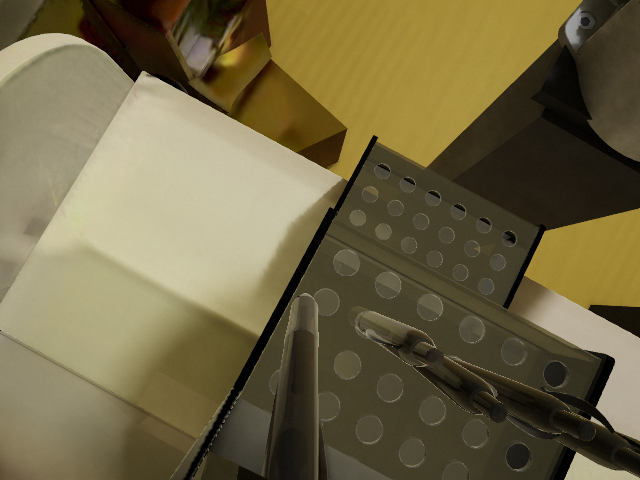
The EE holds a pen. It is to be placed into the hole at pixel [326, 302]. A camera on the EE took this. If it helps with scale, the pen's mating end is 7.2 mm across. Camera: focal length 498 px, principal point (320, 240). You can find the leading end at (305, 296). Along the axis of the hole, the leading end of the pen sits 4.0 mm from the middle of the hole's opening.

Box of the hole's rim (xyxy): [313, 289, 338, 315]
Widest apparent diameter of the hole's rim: 26 px
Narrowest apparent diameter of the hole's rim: 25 px
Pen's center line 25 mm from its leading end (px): (303, 315)
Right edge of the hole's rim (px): (339, 302)
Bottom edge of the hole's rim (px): (326, 315)
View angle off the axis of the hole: 3 degrees
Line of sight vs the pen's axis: 16 degrees
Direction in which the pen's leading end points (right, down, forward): [0.00, -0.17, 0.99]
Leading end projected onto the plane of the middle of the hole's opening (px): (305, 296)
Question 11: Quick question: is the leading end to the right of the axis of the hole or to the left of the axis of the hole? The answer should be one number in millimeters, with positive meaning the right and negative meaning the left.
-9
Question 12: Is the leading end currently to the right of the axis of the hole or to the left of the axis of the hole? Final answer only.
Left
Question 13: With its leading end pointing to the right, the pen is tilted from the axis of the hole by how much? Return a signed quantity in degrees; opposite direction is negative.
2
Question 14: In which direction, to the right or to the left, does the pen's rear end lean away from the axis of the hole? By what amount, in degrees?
Left, 2 degrees
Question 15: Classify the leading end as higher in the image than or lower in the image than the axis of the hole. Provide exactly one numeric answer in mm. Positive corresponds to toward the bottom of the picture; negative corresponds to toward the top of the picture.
-2
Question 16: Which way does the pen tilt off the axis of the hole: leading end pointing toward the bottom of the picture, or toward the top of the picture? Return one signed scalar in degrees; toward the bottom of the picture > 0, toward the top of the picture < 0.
-15
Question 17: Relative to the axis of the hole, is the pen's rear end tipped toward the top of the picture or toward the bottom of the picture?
Down
